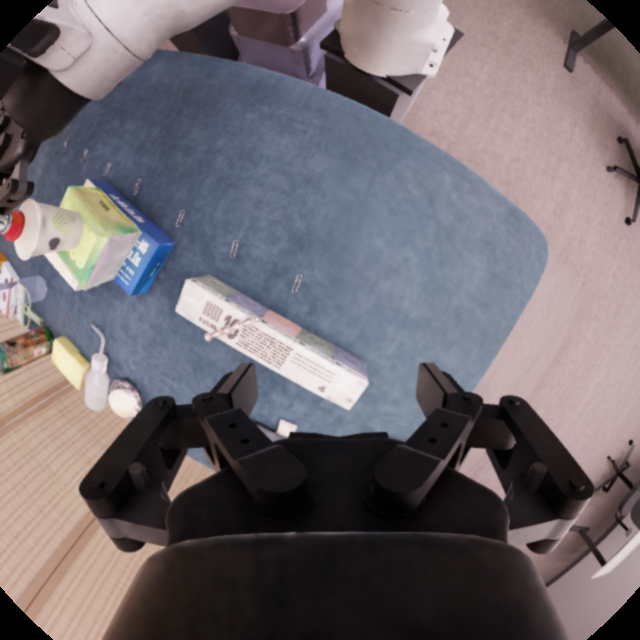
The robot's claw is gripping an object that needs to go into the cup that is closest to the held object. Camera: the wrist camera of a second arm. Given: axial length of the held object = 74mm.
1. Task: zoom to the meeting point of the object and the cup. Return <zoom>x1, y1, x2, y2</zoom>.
<zoom>0, 170, 110, 280</zoom>
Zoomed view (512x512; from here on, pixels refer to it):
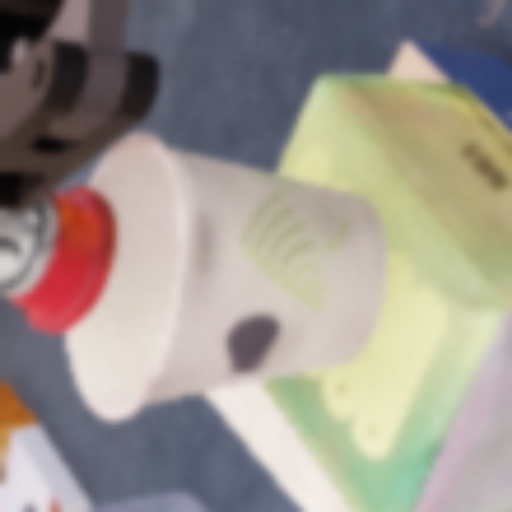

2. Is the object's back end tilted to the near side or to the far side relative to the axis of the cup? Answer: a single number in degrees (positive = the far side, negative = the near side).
-15

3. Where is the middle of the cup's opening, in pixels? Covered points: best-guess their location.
(119, 276)

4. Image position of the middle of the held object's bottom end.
(75, 261)

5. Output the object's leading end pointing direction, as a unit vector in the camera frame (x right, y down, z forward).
[-0.24, -0.05, 0.97]

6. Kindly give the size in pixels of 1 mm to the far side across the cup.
1.6

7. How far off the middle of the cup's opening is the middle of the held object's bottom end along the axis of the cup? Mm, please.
13.5 mm

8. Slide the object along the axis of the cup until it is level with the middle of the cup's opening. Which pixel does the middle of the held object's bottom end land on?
(114, 261)
